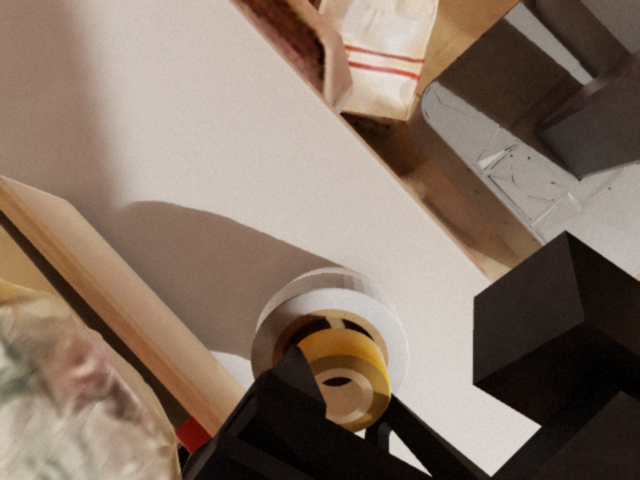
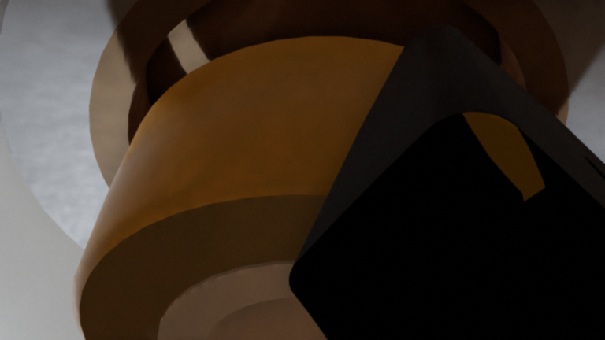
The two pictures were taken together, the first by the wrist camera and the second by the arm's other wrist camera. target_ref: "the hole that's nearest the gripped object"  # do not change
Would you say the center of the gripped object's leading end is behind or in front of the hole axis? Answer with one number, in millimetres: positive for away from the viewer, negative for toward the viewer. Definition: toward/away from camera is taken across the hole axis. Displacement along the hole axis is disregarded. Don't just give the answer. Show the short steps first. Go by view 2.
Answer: View 2: leading end at [329, 204], hole at [328, 156]
View 1: leading end at [335, 368], hole at [330, 361]
Let g be the gap along the axis, d the offset away from view 2's camera, and s the offset to the right in view 2
s ≈ -0.3 mm
In view 2 it looks 5.2 mm out along the axis: 0.67 g + 0.75 d = 5.2
In view 1 it looks 2.2 mm across the axis (right is positive): 0.99 d - 0.14 s = 2.2
Solving: g = 5.3 mm, d = 2.2 mm
Answer: 2.2

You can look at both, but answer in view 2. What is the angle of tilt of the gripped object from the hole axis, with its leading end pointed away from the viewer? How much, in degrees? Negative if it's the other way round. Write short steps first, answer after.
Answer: Leading end at [329, 204]
10 mm back along its center line: [325, 280]
If it were straight, that would be at [335, 280]
The difference has a component of 0.3 px away from the viewer
At about 6.27 px/mm, that's 0.3 / 6.27 = 0.0 mm
Its rear end leans asin(0.0 / 10) = 0° that way
Answer: 0

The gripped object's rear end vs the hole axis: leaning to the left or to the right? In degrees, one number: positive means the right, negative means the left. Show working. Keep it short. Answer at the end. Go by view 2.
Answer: Leading end at [329, 204]
10 mm back along its center line: [325, 280]
If it were straight, that would be at [335, 280]
The difference has a component of 10.1 px to the left
At about 10.43 px/mm, that's 10.1 / 10.43 = 1.0 mm
Its rear end leans asin(1.0 / 10) = 6° that way, so its leading end points to the right
Answer: -6
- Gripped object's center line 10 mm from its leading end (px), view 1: [337, 383]
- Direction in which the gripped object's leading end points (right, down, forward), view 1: [-0.04, -0.39, 0.92]
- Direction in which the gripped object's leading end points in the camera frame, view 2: [0.07, -0.69, 0.72]
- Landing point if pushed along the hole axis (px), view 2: [327, 170]
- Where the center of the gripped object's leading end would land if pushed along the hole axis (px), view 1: [335, 361]
